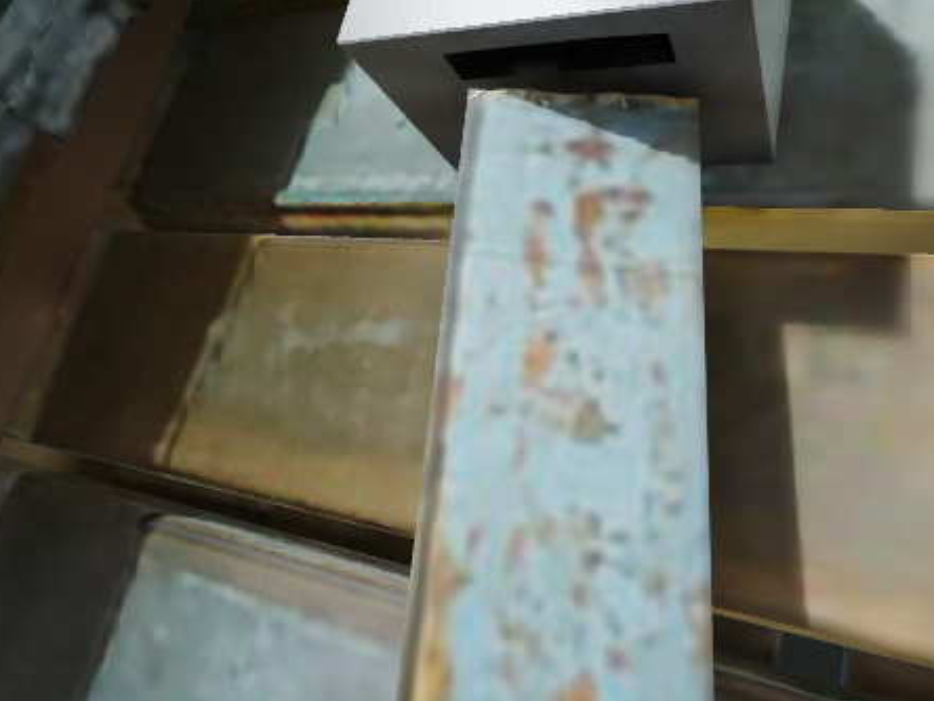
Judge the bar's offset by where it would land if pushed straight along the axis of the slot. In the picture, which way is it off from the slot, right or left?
right
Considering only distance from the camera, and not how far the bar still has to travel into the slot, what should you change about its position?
Move it closer to the camera
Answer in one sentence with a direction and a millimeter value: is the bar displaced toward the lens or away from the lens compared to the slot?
It is displaced 5 mm away from the lens.
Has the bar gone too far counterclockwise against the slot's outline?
No
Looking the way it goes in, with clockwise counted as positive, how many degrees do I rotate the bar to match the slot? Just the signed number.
-19.9
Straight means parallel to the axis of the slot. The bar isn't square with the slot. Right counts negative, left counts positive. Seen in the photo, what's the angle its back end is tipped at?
-7.1°
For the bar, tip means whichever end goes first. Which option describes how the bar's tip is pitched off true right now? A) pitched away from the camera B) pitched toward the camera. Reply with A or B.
A
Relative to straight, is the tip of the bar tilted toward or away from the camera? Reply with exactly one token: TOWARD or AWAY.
AWAY
